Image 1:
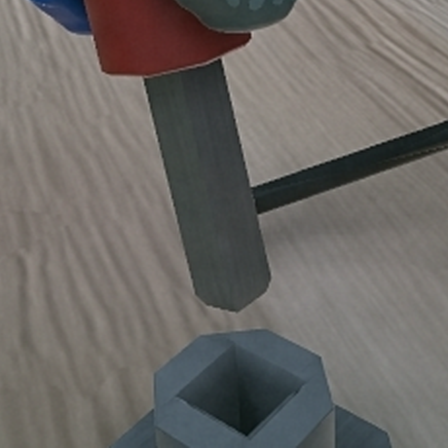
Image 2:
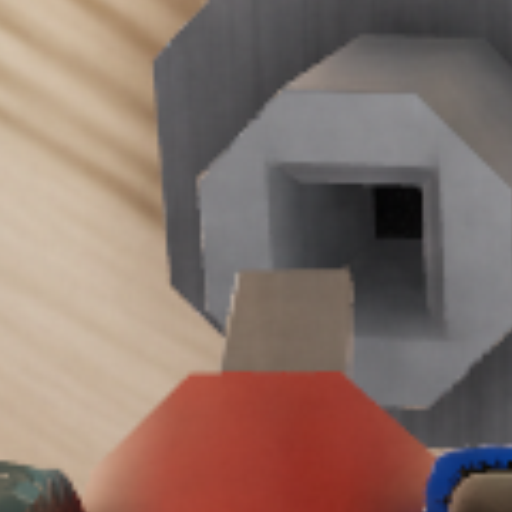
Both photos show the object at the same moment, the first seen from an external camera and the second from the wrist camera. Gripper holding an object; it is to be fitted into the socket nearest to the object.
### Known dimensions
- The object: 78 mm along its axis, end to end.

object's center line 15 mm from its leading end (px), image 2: [287, 397]
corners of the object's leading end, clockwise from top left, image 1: [199, 308], [235, 283], [273, 291], [238, 317]
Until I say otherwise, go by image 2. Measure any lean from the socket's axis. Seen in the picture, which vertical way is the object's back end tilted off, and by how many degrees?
Down, 2°
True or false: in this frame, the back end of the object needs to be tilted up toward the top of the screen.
True
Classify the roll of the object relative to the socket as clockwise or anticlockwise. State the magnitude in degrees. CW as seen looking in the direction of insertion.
2° clockwise
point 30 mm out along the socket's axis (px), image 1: [232, 203]
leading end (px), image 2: [296, 314]
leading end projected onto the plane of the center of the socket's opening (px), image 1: [240, 387]
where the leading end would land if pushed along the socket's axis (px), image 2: [359, 253]
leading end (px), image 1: [236, 299]
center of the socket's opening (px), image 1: [241, 389]
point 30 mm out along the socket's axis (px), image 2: [216, 384]
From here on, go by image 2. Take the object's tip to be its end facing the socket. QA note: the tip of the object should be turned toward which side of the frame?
Right
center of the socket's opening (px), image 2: [356, 251]
